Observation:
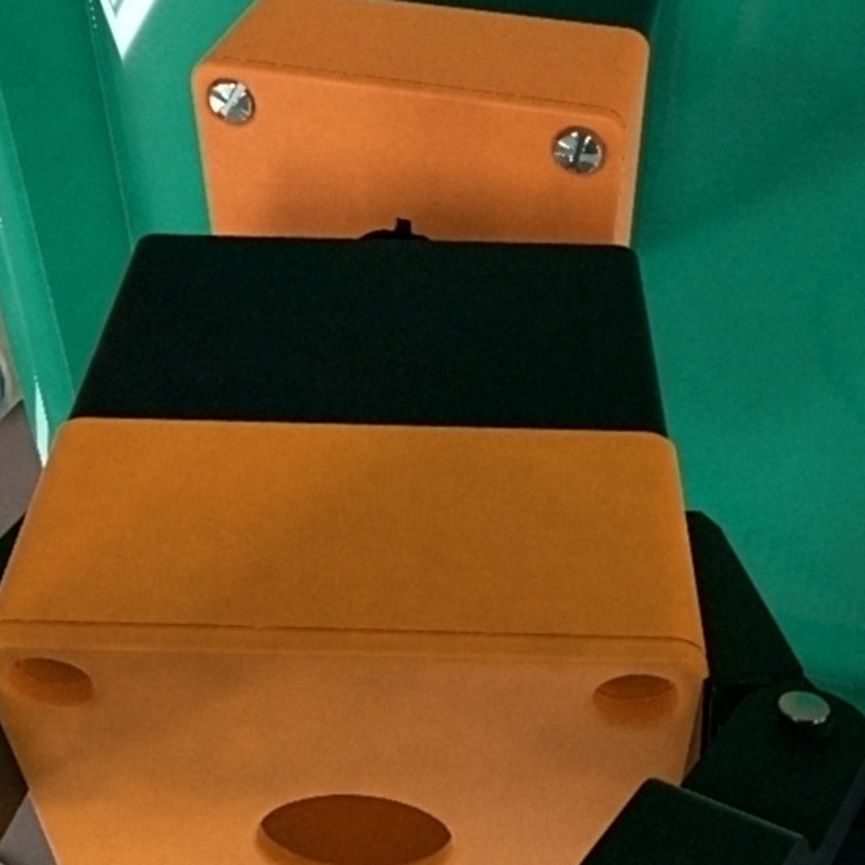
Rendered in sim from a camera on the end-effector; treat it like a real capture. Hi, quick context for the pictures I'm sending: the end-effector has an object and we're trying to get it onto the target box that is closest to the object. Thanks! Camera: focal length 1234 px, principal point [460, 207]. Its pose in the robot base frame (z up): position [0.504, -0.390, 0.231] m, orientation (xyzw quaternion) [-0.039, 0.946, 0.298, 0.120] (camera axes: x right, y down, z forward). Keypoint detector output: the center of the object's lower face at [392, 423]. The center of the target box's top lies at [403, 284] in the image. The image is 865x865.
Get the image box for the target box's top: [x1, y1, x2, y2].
[184, 59, 626, 479]
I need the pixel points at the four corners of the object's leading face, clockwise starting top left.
[132, 229], [641, 241], [596, 576], [197, 565]
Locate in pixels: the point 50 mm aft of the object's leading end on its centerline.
[365, 724]
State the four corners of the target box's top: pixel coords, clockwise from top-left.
[184, 59], [626, 117], [593, 479], [234, 410]
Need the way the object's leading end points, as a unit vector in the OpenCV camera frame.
[0.02, -0.61, 0.79]
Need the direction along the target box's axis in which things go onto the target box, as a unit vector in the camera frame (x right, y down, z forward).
[0.25, -0.55, 0.79]
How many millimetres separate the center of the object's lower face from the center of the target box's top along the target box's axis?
27.5 mm
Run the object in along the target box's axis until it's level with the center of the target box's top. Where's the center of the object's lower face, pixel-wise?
[438, 314]
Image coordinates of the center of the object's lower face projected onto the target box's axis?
[352, 390]
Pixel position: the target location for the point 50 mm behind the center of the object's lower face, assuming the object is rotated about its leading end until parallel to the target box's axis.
[274, 700]
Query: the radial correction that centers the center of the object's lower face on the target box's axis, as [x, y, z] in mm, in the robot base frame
[6.3, -5.5, 0.0]
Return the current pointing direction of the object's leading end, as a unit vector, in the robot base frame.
[0.23, -0.05, -0.97]
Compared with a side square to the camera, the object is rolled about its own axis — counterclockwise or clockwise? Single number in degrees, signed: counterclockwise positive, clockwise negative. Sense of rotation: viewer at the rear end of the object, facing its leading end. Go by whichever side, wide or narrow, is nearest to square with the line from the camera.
5
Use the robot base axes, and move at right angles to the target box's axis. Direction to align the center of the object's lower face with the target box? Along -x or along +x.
+x
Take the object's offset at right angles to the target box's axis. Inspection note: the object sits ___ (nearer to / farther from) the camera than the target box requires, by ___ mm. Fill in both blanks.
Farther from, 3.1 mm
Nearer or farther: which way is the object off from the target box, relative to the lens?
Farther
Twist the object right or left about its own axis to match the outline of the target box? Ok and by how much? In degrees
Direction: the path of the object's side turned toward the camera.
left, 1°
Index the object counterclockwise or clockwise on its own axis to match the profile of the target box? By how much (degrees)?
counterclockwise, 1°
